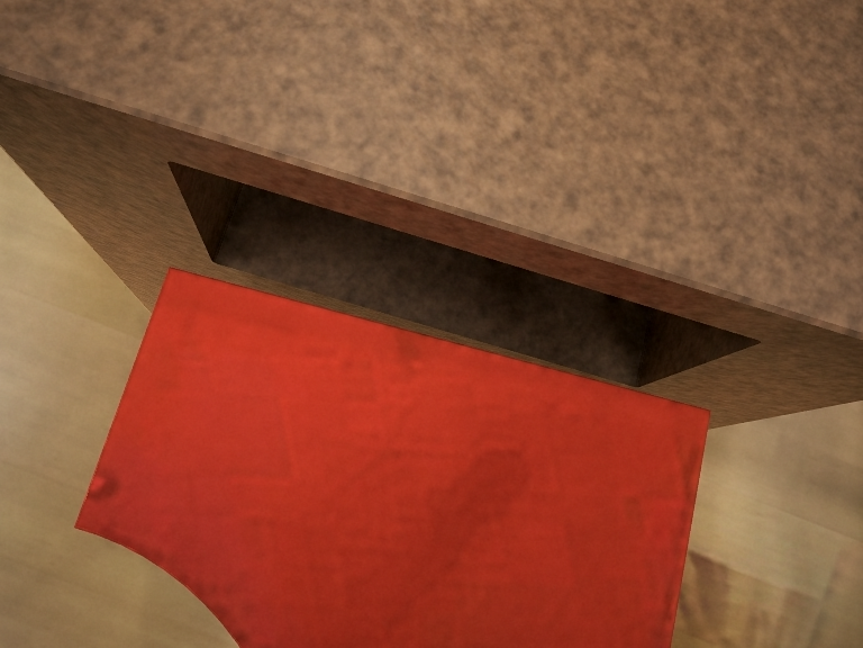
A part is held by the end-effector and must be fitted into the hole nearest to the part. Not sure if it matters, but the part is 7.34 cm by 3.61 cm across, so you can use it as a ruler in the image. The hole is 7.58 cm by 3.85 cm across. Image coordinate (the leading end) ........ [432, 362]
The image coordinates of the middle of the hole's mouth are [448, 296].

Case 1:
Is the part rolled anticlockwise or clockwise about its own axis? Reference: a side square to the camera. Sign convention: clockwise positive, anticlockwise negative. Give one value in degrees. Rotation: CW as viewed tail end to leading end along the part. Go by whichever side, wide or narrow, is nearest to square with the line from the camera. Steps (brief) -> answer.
Across its leading end, its midline runs from [203, 301] to [664, 423]
Square to the camera, that would run from [203, 300] to [664, 424]
So it's rolled about 0°
So: 0

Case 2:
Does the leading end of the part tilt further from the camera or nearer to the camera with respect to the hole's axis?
Nearer

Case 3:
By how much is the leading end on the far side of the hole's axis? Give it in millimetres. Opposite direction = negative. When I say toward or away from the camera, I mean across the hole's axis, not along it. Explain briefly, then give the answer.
Leading end at [432, 362], hole at [448, 296]
Gap along the axis ≈ 8.2 mm
Pushed straight in, it lands at [445, 312]
Its miss has a component of 16.1 px further from the camera
Scale that way ≈ 1.93 px/mm
Offset = 16.1 / 1.93 = 8.3 mm
So: 8.3

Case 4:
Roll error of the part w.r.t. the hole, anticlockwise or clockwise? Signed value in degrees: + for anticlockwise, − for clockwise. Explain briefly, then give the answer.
Across its leading end, its midline runs from [203, 301] to [664, 423]
Matched to the hole, that would run from [198, 294] to [655, 425]
So it's rolled about 6° anticlockwise
So: 6
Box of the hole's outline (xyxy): [166, 159, 763, 387]
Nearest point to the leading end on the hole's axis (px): [433, 349]
